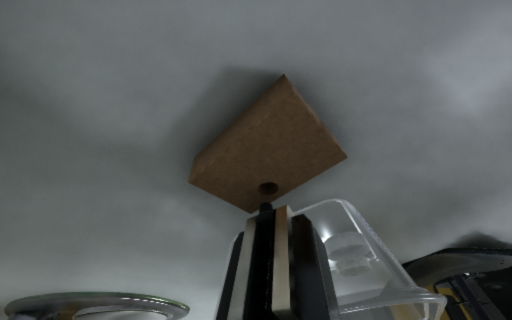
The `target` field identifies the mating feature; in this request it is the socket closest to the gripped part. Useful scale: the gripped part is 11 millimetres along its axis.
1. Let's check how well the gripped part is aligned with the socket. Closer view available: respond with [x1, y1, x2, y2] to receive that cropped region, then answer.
[230, 160, 330, 260]
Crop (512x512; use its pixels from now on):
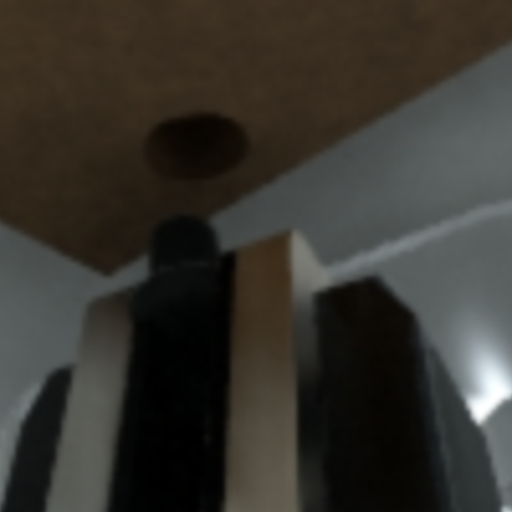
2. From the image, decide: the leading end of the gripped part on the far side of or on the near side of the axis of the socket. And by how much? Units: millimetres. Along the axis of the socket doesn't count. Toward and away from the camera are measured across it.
far side, 8.3 mm
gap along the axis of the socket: 2.6 mm
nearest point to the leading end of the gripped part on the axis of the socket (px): (199, 174)
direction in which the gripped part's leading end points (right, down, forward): [-0.04, -0.52, 0.85]
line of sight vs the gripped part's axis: 46°
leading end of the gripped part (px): (182, 235)
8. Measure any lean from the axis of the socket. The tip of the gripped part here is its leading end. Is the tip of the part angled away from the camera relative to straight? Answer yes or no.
yes
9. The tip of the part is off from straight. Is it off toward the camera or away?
away
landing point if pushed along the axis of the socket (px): (178, 210)
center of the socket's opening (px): (195, 148)
